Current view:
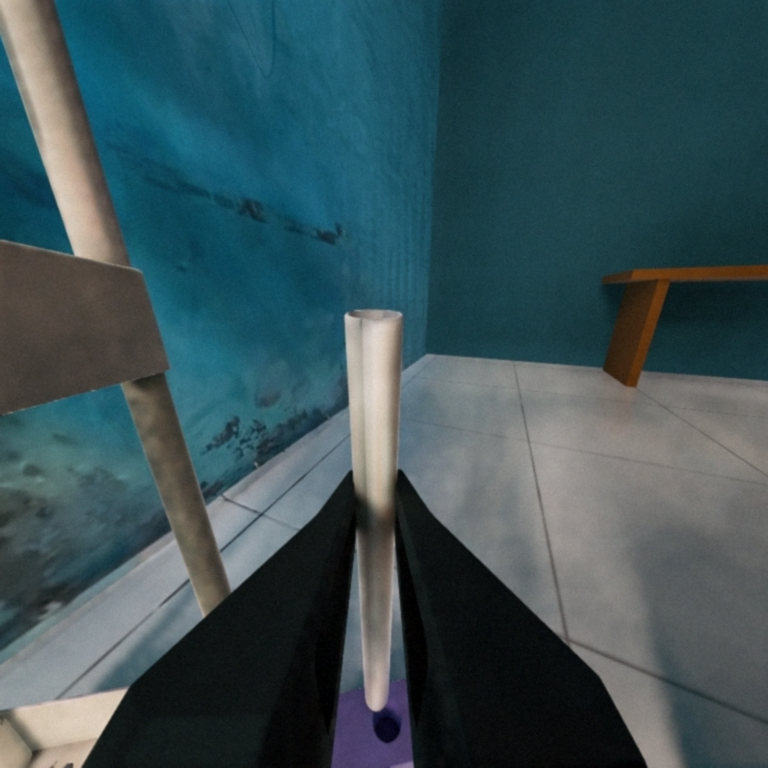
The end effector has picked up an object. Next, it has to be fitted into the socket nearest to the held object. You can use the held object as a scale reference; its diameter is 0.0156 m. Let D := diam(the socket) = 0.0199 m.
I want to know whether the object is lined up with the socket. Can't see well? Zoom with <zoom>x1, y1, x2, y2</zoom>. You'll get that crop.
<zoom>300, 628, 440, 768</zoom>
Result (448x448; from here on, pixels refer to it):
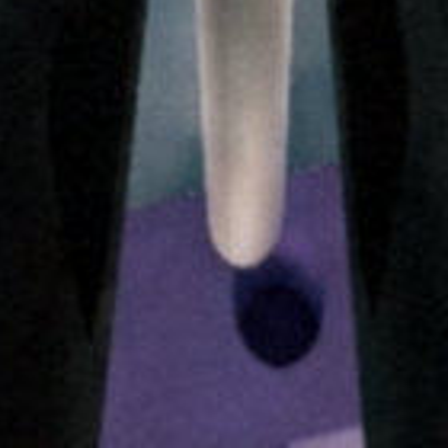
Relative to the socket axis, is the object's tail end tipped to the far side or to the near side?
Near side
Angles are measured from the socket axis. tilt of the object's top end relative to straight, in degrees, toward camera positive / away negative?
+6°
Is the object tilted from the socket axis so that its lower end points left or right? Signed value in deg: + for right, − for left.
-1
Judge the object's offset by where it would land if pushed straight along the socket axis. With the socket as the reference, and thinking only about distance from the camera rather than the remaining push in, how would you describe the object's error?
Further from the camera than the target
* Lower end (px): (245, 208)
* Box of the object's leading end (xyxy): [207, 154, 283, 267]
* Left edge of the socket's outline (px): (232, 293)
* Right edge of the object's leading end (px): (283, 207)
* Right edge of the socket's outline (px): (325, 290)
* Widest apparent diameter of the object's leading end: 114 px
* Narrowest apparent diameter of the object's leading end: 75 px
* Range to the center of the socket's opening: 28.9 cm
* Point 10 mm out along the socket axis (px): (278, 266)
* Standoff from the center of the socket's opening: 25 mm
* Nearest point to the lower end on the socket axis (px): (278, 225)
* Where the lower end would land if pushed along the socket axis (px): (246, 274)
